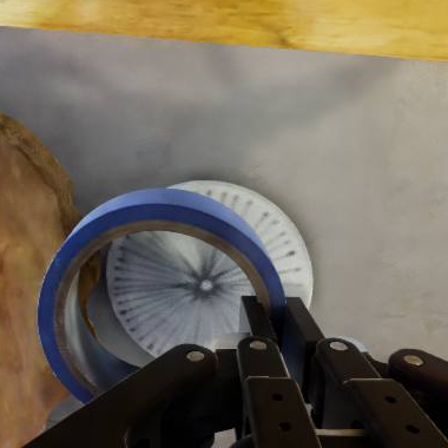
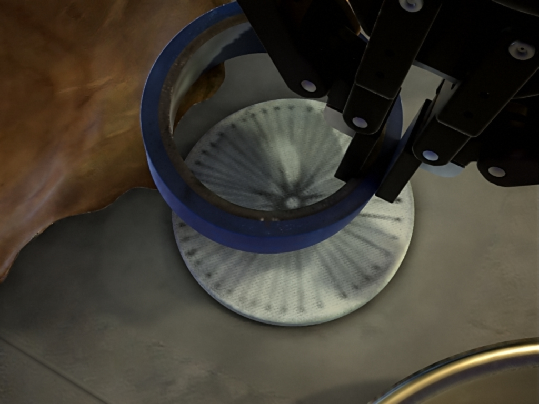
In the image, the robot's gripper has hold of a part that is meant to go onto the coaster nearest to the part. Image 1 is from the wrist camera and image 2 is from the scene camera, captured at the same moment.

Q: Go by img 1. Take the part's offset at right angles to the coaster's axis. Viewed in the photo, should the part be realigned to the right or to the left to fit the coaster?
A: Right
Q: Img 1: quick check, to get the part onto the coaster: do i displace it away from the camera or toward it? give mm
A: away from the camera, 4.7 mm
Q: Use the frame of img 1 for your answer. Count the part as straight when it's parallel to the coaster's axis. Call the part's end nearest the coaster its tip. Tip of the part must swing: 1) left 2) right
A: 2
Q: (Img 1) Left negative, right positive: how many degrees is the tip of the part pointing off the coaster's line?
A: -7°
